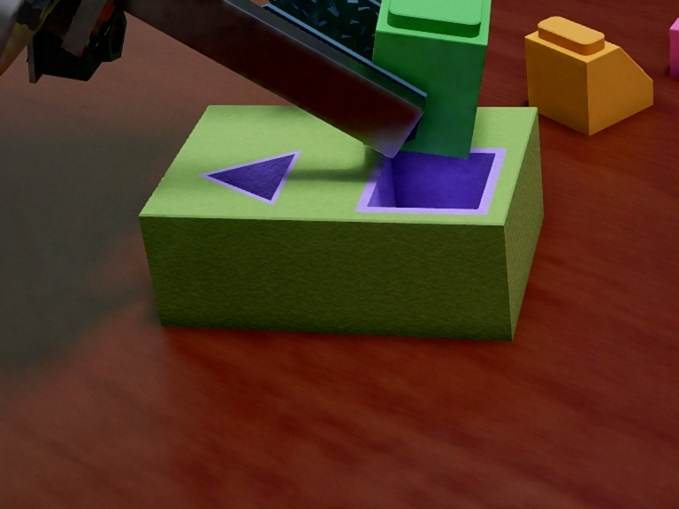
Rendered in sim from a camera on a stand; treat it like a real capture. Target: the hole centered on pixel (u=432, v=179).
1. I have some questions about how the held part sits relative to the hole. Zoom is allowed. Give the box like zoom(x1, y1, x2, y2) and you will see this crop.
zoom(230, 0, 590, 360)
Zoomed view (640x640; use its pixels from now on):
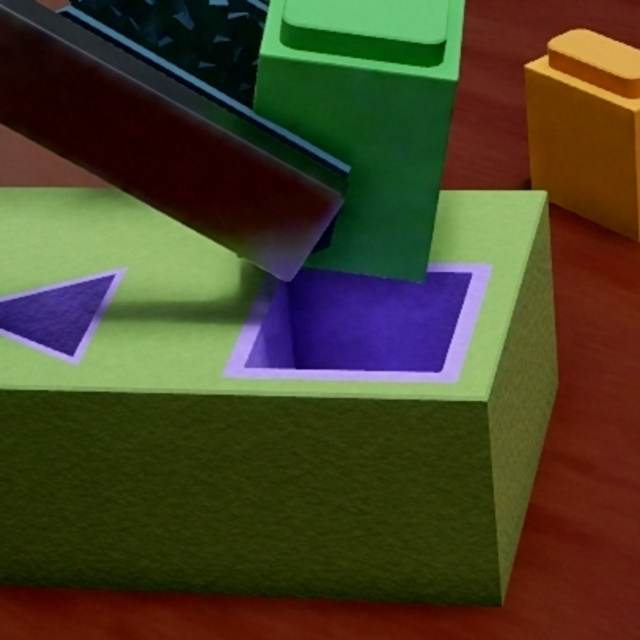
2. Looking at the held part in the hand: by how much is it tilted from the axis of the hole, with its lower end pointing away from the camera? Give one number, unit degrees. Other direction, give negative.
4
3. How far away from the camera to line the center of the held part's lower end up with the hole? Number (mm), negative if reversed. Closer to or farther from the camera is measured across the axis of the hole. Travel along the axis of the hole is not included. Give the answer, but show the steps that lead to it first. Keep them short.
Lower end at [337, 221], hole at [360, 319]
Gap along the axis ≈ 5.8 mm
Pushed straight in, it lands at [340, 251]
Its miss has a component of 69.3 px further from the camera
Scale that way ≈ 2.89 px/mm
Offset = 69.3 / 2.89 = 24.0 mm
Answer: -24.0
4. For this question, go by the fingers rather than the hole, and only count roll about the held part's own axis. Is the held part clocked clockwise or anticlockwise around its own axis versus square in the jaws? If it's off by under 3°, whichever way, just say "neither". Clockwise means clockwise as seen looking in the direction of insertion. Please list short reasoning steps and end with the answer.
Across its lower end, its midline runs from [245, 208] to [429, 234]
Square in the fingers, that would run from [246, 203] to [428, 239]
So it's rolled about 6° anticlockwise
Answer: anticlockwise
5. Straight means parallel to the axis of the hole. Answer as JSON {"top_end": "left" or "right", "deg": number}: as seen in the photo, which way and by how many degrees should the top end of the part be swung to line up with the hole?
{"top_end": "left", "deg": 12}
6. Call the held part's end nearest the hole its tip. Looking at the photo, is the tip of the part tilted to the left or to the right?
To the left.
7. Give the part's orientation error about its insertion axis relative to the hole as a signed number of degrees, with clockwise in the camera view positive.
-7°
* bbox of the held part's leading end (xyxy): [235, 162, 434, 284]
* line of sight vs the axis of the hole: 60°
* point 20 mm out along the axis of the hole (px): [349, 211]
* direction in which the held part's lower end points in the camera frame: [-0.09, 0.80, 0.59]
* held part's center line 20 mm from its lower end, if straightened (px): [326, 115]
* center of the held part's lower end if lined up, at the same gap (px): [357, 288]
